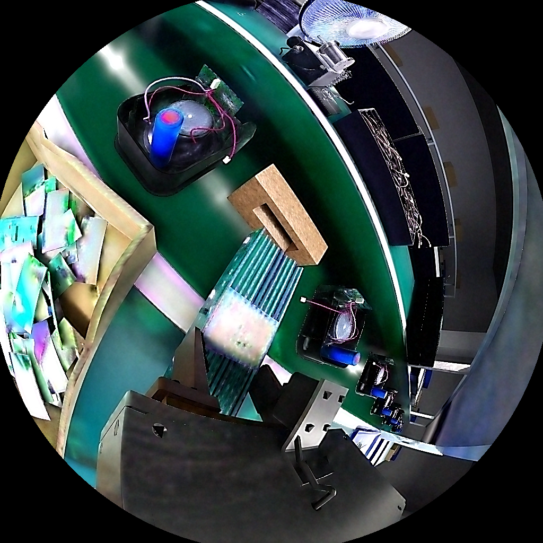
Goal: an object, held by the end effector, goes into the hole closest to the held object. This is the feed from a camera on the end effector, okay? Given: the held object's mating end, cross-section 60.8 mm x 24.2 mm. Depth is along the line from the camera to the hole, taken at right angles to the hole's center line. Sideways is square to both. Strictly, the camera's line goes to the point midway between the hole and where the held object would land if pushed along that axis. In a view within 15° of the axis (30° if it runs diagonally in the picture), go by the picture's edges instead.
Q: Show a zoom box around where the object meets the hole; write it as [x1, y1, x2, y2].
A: [150, 200, 390, 440]
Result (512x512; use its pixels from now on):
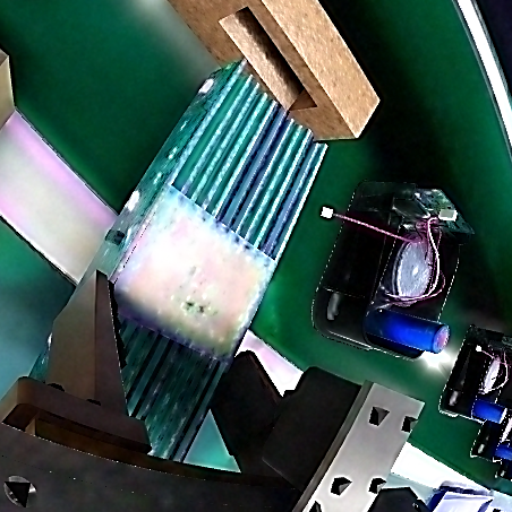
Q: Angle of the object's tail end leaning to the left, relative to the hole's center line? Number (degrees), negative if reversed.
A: -9.1
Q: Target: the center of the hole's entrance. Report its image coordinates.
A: (268, 63)
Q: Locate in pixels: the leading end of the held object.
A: (272, 108)
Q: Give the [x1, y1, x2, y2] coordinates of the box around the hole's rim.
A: [218, 6, 319, 111]
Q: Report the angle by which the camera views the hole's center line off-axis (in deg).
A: 53.6°
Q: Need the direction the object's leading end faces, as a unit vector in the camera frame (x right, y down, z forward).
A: [0.41, -0.79, 0.45]
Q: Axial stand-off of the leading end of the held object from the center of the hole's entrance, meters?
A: 0.0217 m
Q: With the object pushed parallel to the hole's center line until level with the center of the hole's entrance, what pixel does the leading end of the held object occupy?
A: (296, 79)
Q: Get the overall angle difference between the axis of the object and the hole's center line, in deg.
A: 9.3°
